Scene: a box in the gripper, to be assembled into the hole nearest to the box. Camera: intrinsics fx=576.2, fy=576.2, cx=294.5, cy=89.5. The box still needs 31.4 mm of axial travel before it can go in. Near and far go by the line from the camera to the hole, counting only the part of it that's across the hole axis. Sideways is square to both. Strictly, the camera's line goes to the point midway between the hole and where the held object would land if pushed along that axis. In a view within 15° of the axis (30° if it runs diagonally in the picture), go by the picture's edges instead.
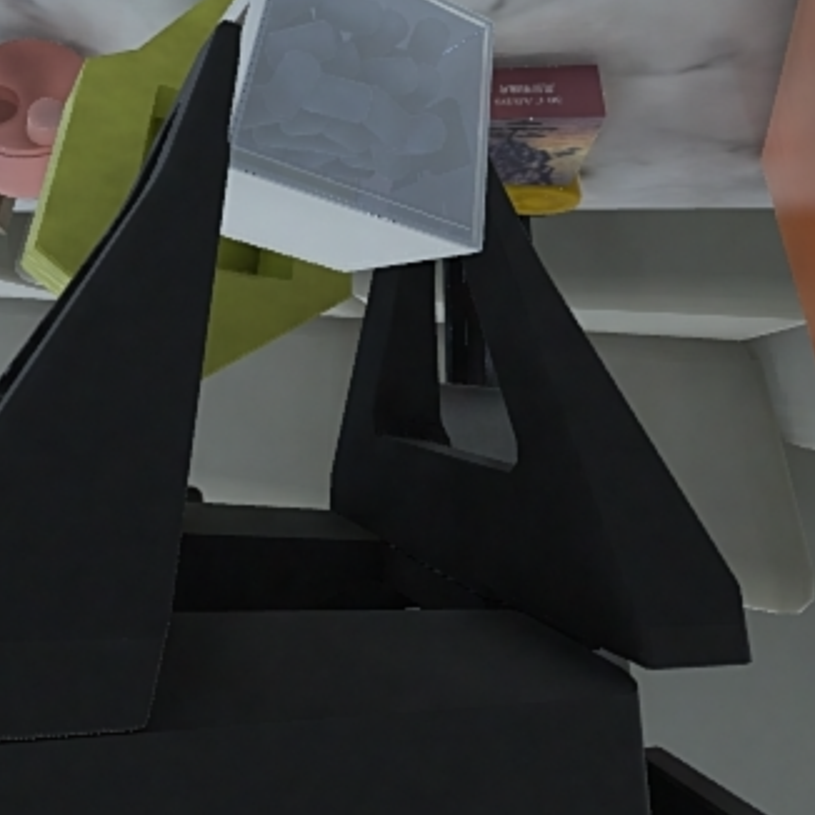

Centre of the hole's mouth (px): (224, 181)
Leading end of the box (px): (276, 149)
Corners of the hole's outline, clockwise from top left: (157, 83), (304, 125), (292, 281), (122, 253)
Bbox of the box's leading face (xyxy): [152, 31, 372, 273]
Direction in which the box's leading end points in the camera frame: [-0.41, 0.34, 0.85]
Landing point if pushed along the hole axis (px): (223, 182)

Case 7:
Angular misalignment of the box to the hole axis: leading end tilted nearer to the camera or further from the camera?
Further

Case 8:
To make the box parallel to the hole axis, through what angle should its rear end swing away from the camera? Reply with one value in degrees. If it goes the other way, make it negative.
4

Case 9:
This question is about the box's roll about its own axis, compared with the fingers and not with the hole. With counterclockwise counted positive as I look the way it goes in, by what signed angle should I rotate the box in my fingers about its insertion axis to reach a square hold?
4°

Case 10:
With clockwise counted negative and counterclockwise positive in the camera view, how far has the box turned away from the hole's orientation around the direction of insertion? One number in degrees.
-6°

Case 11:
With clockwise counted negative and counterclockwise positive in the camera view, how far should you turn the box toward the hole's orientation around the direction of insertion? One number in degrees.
+6°
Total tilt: 4 deg
